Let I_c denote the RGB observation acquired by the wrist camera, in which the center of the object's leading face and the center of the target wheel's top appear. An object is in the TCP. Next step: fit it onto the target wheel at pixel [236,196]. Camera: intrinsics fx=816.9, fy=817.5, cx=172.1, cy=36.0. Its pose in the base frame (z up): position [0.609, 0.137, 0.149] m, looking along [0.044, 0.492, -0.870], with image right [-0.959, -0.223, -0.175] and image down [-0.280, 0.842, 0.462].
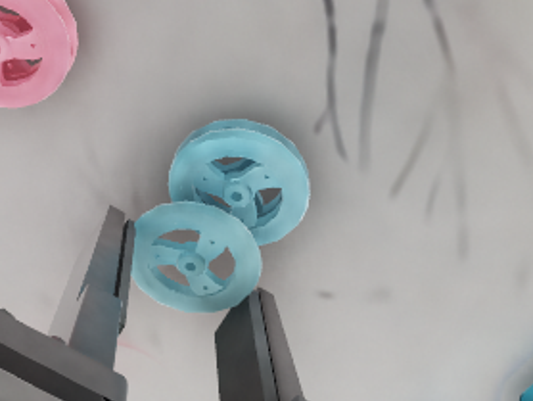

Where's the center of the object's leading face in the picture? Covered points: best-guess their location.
[193, 251]
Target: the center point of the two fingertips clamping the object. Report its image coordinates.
[175, 278]
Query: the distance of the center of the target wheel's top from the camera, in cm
17.9 cm
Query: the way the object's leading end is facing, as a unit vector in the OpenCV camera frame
[0.17, -0.47, 0.87]
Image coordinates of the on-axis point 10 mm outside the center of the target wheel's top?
[231, 227]
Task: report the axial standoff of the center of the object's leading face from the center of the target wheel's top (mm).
1.4 mm
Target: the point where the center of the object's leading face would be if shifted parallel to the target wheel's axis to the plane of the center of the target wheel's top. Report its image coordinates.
[194, 246]
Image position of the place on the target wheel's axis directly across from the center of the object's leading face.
[235, 200]
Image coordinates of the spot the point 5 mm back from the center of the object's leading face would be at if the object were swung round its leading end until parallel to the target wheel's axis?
[190, 266]
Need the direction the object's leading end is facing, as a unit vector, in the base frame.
[0.01, -0.01, -1.00]
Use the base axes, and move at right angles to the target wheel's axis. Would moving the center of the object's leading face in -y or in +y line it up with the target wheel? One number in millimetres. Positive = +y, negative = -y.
-17.2
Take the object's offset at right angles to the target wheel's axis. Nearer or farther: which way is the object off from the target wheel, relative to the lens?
Farther
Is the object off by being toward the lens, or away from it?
Away from the lens, 16.5 mm.
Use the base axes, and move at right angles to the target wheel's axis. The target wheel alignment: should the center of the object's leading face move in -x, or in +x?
-x
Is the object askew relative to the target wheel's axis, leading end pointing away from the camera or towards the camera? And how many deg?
0°
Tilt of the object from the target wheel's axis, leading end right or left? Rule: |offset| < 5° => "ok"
ok
